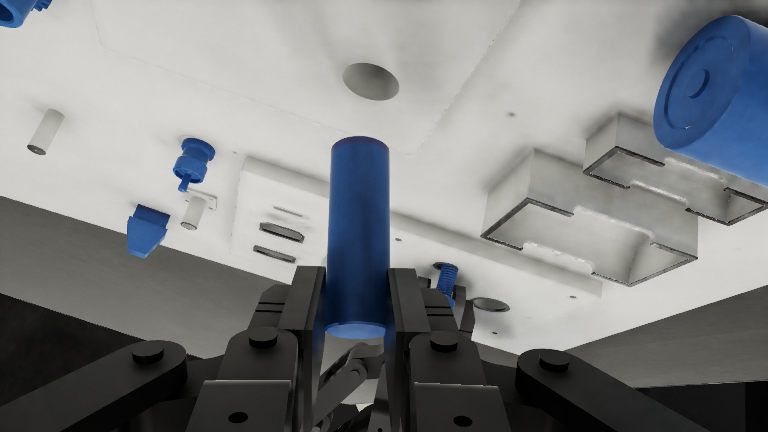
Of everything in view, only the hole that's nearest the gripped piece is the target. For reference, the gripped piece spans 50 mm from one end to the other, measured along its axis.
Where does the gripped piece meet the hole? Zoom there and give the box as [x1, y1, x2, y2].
[140, 0, 540, 400]
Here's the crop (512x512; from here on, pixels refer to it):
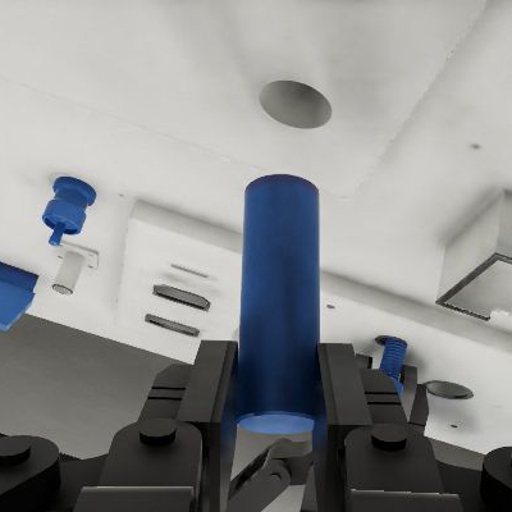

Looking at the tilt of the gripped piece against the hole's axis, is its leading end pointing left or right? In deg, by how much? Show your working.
Leading end at (282, 191)
50 mm back along its center line: (276, 423)
If it were straight, that would be at (218, 414)
The difference has a component of 58.8 px right
At about 5.3 px/mm, that's 58.8 / 5.3 = 11.1 mm
Its back end leans asin(11.1 / 50) = 13° that way, so its leading end points left
Answer: left, 13 deg

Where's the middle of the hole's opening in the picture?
(295, 106)

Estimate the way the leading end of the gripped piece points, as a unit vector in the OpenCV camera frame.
[0.00, -0.92, 0.40]

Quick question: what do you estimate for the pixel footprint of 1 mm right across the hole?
4.5

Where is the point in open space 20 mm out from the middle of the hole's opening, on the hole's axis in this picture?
(273, 179)

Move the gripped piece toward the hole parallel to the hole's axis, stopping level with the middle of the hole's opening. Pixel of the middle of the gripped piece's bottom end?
(306, 107)
